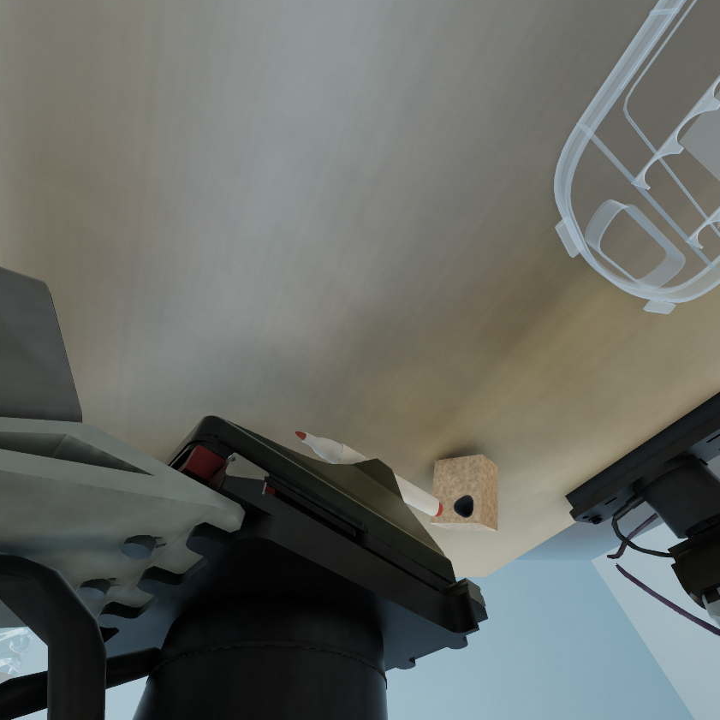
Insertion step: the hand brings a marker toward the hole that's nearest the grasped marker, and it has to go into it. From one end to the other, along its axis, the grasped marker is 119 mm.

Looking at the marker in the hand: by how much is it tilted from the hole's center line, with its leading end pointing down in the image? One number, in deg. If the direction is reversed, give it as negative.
4
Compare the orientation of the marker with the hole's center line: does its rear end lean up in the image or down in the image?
up
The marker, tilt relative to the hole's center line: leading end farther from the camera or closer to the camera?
closer
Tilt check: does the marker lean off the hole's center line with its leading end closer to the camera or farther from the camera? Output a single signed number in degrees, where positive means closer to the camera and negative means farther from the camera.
4
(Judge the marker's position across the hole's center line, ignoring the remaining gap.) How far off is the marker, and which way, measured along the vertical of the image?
10.1 mm toward the bottom
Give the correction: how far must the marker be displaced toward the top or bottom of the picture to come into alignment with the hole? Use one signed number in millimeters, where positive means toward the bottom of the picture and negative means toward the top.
-10.1 mm
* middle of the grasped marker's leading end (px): (437, 509)
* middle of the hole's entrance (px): (464, 506)
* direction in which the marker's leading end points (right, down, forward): [0.67, 0.44, 0.59]
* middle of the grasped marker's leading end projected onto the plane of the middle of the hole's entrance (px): (459, 519)
